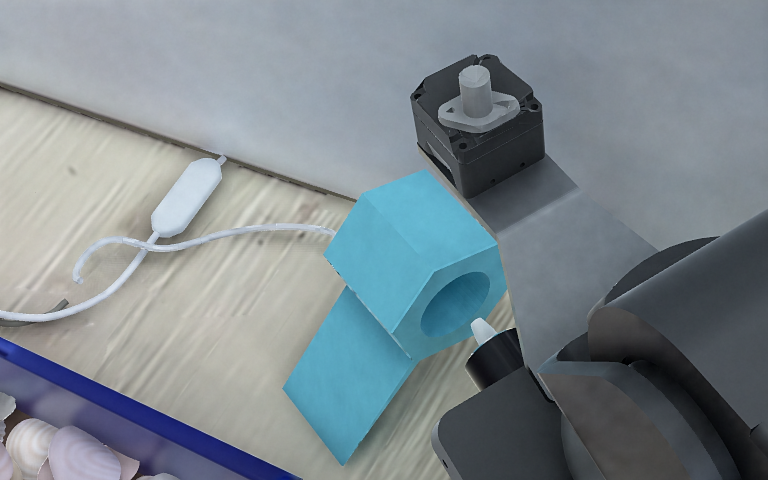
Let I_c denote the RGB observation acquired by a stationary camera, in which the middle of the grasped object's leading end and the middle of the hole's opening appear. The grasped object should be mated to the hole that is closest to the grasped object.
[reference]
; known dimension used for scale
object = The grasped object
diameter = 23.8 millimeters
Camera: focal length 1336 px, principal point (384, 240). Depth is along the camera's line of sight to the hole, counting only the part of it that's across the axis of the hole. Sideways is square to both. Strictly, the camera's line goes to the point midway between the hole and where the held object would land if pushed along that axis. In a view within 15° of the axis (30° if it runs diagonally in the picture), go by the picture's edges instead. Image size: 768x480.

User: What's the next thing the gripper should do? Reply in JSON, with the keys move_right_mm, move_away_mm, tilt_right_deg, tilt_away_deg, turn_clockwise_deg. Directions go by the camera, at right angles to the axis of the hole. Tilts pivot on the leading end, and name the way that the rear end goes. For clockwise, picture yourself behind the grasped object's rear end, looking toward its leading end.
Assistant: {"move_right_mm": -1.2, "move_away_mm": -3.0, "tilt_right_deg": 7, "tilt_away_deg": -6, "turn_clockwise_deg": 0}
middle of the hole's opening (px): (455, 304)
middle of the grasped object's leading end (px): (476, 321)
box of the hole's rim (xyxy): [420, 271, 489, 337]
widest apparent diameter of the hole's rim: 86 px
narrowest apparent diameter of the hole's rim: 41 px
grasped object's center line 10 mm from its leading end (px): (492, 345)
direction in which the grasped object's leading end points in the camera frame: [-0.51, -0.74, 0.44]
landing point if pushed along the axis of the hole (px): (461, 305)
